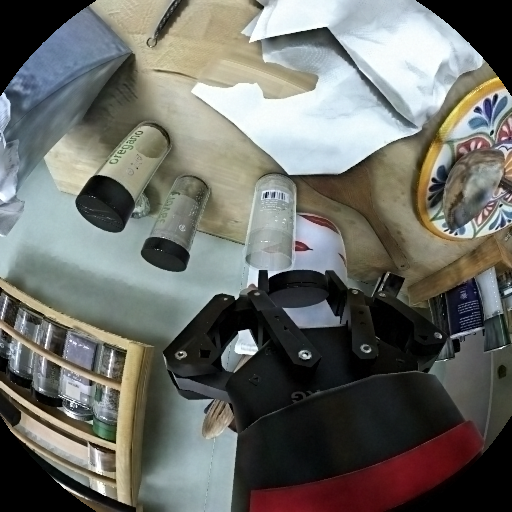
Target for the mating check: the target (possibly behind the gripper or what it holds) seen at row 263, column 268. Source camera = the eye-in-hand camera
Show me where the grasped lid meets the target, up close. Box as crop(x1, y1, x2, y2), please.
crop(230, 160, 400, 330)
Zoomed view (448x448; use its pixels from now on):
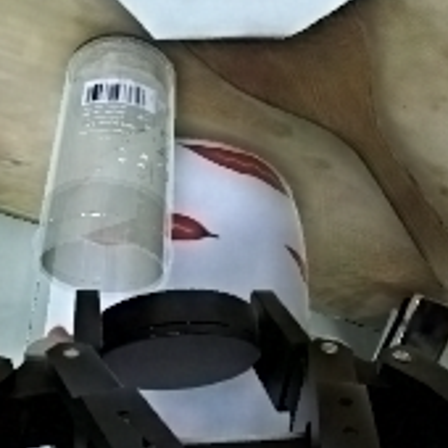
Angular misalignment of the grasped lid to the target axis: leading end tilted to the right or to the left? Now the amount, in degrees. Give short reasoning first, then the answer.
Leading end at (174, 326)
10 mm back along its center line: (176, 357)
If it were straight, that would be at (172, 357)
The difference has a component of 3.8 px to the right
At about 3.3 px/mm, that's 3.8 / 3.3 = 1.2 mm
Its tail end leans asin(1.2 / 10) = 7° that way, so its leading end points to the left
Answer: 7° left
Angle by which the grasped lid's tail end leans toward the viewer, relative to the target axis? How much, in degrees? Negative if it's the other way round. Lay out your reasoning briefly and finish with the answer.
If it were straight, the grasped lid would be seen about 69° from end-on
It's seen about 67° from end-on
Its tail end leans 69 - 67 = 2° toward the viewer, so its leading end points away from the viewer
Answer: 2
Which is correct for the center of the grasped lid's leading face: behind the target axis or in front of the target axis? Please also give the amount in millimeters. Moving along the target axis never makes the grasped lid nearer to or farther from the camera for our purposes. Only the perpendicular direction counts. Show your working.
Leading end at (174, 326), target at (100, 272)
Gap along the axis ≈ 19.6 mm
Pushed straight on, it lands at (177, 270)
Its miss has a component of 7.7 px toward the viewer
Scale that way ≈ 1.38 px/mm
Offset = 7.7 / 1.38 = 5.6 mm
Answer: 5.6 mm in front
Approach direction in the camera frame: [0.13, -0.87, 0.47]
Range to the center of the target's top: 18.3 cm
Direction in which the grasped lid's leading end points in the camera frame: [0.01, -0.85, 0.52]
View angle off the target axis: 64°
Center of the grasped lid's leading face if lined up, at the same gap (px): (94, 326)
